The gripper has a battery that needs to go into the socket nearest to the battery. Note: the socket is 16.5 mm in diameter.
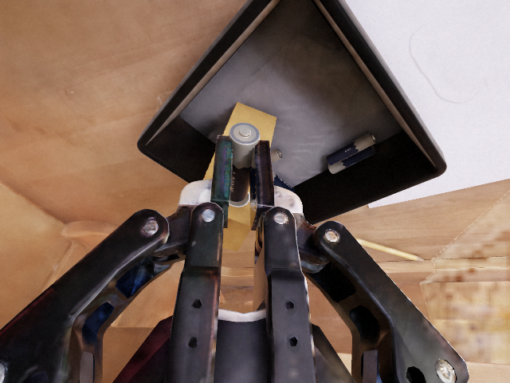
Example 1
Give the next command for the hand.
Swing the battery's back end 7.8 deg right and 7.3 deg farther from the camera, pivoting on its leading end. Then guide it straight in.
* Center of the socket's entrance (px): [235, 194]
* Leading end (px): [236, 192]
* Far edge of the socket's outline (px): [239, 185]
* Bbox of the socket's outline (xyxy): [222, 184, 248, 205]
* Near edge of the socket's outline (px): [231, 204]
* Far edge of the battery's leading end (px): [239, 183]
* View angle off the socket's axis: 39.0 deg
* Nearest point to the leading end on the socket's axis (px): [236, 192]
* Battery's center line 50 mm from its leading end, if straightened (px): [262, 128]
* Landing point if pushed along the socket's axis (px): [235, 194]
